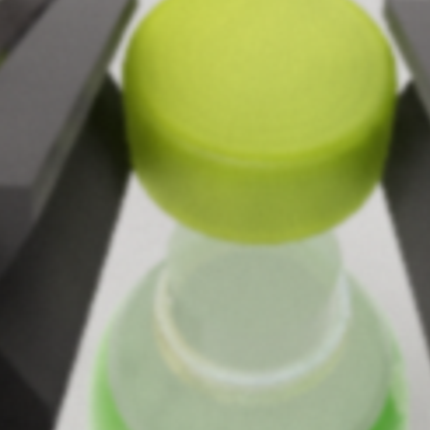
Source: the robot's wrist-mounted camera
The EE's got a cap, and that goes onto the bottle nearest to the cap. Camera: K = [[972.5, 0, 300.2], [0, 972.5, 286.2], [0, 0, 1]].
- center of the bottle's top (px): (254, 257)
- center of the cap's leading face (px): (259, 138)
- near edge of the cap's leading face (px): (255, 245)
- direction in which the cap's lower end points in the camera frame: [-0.06, 0.52, 0.85]
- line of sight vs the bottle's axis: 33°
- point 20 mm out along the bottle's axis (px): (256, 171)
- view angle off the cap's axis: 40°
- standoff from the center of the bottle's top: 30.0 mm
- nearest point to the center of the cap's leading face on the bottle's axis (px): (258, 119)
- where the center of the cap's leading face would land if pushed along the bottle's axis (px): (254, 273)
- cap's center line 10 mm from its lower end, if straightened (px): (260, 78)

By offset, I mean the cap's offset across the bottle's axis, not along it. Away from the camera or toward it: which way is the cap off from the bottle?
toward

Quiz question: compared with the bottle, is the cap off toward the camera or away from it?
Toward it
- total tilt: 0°
